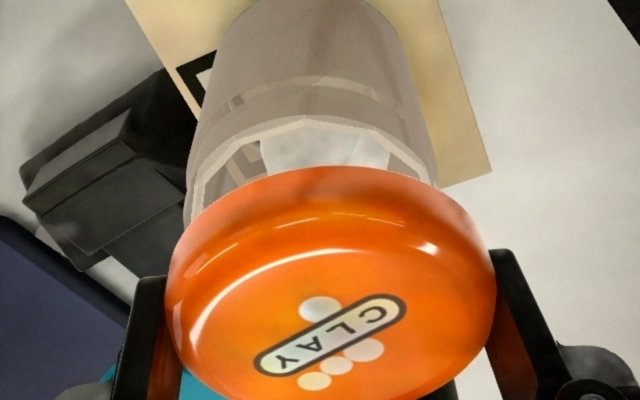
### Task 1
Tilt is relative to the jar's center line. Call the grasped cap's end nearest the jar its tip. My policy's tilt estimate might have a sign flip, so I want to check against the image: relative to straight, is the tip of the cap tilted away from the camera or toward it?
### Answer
The tip is tilted toward the camera.
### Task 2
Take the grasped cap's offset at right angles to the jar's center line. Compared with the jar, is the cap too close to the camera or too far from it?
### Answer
Too close
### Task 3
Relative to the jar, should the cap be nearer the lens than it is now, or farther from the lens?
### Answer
Farther
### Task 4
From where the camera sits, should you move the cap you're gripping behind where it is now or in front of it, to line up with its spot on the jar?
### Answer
Behind
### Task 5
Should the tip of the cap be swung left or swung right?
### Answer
It should be swung right.
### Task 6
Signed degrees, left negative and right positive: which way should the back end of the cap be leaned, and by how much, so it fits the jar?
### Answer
-1.8°
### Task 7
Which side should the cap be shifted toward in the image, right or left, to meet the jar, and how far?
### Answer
Left, 3.3 mm
